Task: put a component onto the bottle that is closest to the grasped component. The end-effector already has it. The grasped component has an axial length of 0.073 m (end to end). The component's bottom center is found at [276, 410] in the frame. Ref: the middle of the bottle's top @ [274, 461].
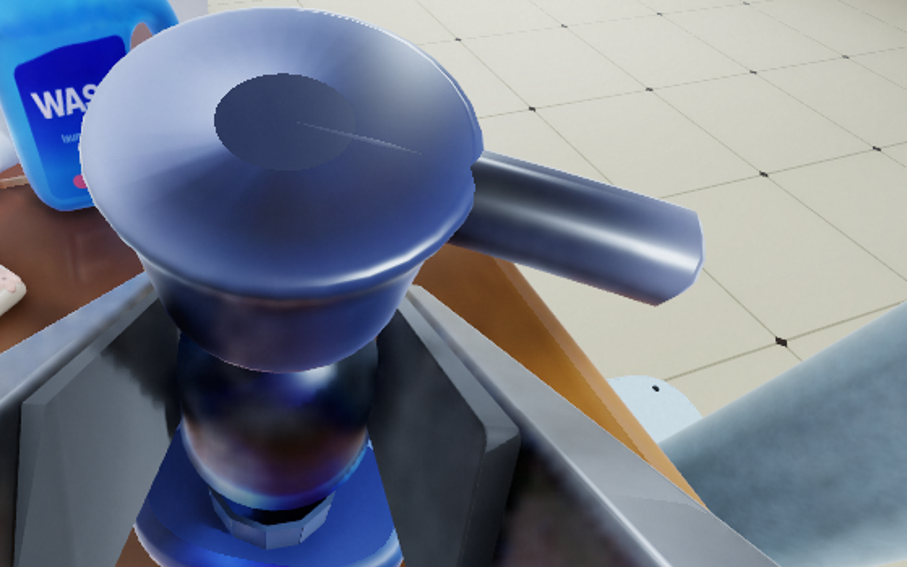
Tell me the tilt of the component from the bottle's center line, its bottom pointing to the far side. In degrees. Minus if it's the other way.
+7
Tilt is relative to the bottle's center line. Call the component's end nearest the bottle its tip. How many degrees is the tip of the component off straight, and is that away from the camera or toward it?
7°, away from the camera
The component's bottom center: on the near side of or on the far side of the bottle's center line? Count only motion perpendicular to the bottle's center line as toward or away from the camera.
Far side
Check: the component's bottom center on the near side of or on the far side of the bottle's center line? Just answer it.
Far side
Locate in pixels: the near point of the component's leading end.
[271, 510]
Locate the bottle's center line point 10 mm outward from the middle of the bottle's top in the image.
[275, 444]
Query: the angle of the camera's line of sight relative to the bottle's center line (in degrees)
21 deg
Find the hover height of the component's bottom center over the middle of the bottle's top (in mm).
14.1 mm
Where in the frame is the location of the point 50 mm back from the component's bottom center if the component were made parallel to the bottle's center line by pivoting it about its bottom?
[284, 238]
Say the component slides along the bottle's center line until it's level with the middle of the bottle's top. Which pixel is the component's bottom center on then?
[275, 437]
